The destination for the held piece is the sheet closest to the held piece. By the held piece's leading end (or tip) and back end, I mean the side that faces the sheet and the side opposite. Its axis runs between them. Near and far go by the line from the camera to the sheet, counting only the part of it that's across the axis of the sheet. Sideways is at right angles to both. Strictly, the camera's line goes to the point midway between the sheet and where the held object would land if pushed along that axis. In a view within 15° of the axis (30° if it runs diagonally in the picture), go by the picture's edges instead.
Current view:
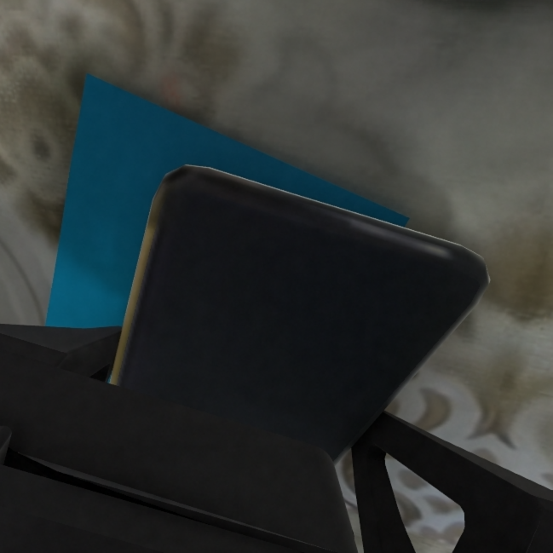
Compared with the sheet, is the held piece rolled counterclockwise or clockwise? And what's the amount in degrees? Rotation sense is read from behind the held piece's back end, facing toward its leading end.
0.7° counterclockwise

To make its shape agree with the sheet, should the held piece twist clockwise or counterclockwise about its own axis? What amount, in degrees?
0.7° clockwise

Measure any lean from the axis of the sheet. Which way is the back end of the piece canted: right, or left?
It's canted right.

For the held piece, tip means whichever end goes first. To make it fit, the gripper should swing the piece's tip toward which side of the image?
Right

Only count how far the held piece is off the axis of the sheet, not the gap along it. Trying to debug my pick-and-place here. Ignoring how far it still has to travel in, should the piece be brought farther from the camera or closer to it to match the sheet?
Closer

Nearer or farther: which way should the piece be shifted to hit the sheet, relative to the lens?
Nearer

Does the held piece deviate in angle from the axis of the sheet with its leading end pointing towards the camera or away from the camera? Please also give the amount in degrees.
3.5° towards

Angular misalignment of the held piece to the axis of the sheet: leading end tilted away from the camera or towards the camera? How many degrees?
3.5° towards

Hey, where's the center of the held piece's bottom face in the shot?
(236,398)

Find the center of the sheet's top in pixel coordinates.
(175,323)

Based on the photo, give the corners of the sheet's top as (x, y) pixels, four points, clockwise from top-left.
(84,71), (412,217), (239,503), (31,387)

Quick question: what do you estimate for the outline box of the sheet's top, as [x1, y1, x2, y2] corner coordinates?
[31, 71, 412, 503]

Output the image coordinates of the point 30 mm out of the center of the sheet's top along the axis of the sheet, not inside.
(136,378)

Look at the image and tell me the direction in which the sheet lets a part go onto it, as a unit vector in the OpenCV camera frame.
[0.32, -0.41, 0.85]

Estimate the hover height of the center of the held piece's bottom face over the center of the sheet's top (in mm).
13.5

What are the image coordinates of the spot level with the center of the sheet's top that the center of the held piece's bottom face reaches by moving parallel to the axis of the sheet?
(247,372)
